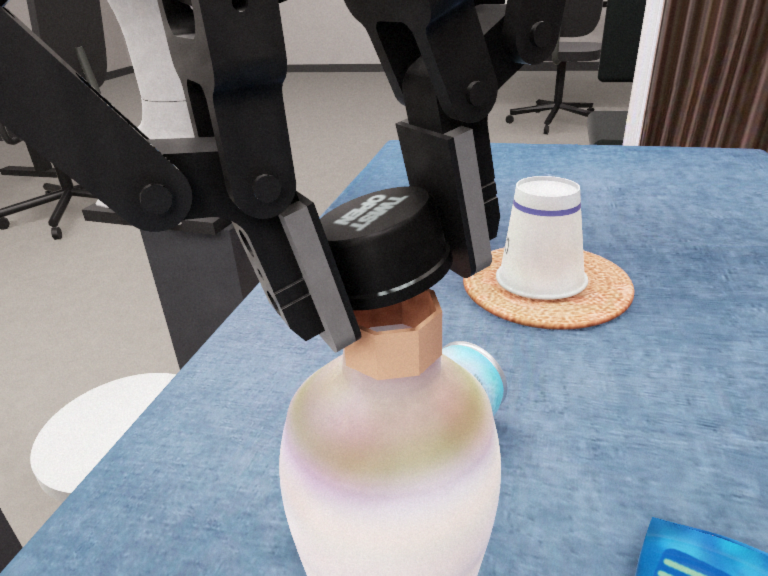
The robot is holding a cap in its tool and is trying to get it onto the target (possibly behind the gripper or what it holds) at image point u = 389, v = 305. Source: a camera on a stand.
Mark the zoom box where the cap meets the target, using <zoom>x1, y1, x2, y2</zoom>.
<zoom>280, 200, 460, 380</zoom>
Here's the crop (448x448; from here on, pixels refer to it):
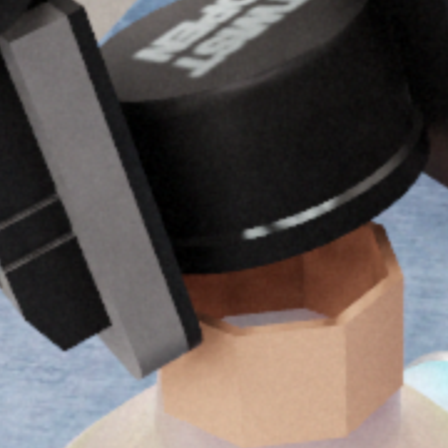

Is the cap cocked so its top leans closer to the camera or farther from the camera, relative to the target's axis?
farther

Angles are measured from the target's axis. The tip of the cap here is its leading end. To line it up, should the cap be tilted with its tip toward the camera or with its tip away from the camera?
Tilt it 2.8° with its tip away from the camera.

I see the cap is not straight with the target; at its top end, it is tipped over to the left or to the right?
It is tipped to the left.

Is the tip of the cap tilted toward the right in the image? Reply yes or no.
yes

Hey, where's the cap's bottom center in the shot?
[271, 184]

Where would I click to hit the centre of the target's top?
[273, 262]

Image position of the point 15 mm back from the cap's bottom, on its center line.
[225, 50]

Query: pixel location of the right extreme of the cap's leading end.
[429, 138]

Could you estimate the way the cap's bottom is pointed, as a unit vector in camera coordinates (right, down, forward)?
[0.30, 0.85, 0.44]

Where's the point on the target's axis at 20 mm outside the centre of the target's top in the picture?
[264, 87]

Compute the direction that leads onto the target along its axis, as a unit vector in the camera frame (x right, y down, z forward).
[0.05, 0.87, 0.50]

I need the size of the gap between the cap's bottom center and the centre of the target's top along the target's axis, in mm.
9.3 mm

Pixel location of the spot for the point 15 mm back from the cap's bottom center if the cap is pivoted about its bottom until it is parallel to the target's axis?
[264, 46]

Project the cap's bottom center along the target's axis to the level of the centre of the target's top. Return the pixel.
[275, 262]
